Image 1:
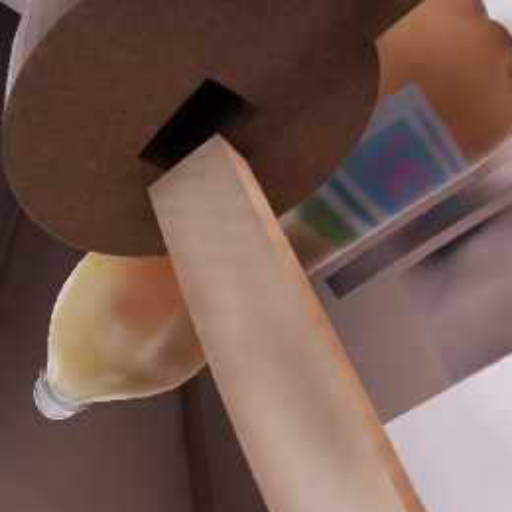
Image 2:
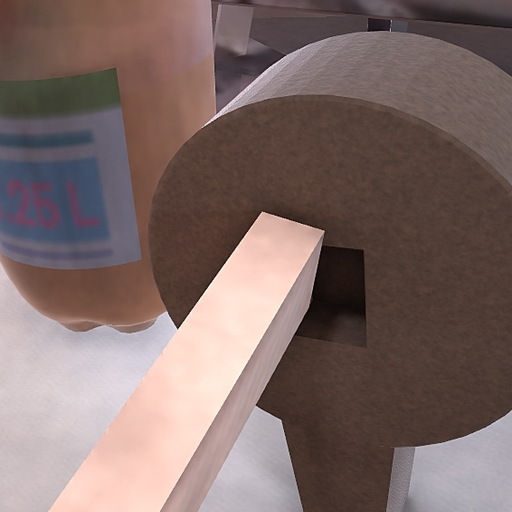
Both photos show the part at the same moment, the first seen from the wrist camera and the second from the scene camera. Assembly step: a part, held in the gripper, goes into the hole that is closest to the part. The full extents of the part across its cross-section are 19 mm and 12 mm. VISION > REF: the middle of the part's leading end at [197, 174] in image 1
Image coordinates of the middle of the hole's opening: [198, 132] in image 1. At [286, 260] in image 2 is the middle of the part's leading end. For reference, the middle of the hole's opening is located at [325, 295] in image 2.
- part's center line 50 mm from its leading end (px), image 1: [276, 354]
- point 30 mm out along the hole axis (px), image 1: [234, 231]
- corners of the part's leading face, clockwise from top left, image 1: [147, 188], [218, 132], [247, 162], [180, 212]
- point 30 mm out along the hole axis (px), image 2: [265, 396]
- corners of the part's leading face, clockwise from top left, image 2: [262, 211], [324, 230], [308, 307], [252, 287]
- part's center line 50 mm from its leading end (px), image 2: [164, 457]
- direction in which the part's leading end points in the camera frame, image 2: [0.48, -0.60, 0.65]
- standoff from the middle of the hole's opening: 0.0019 m
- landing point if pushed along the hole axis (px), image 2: [289, 255]
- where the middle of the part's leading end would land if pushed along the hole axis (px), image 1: [196, 169]

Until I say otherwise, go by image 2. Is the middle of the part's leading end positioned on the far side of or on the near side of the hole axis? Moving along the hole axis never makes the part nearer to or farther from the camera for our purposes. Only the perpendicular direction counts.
near side

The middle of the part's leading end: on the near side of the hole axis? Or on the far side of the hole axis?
near side

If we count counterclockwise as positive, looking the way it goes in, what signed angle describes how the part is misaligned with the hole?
-14°

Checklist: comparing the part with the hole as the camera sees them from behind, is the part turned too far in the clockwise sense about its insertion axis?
Yes

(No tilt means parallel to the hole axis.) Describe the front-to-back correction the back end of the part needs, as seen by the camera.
Leaning toward the camera

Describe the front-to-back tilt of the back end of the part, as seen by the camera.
Leaning away from the camera

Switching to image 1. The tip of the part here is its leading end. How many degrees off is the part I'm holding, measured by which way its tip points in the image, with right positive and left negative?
-3°

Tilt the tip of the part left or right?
Right

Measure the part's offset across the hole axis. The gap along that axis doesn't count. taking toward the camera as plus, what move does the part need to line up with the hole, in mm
+10.0 mm

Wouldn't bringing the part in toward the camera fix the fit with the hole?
Yes

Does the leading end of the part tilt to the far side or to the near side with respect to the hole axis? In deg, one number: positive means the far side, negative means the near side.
2

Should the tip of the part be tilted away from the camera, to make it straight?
No
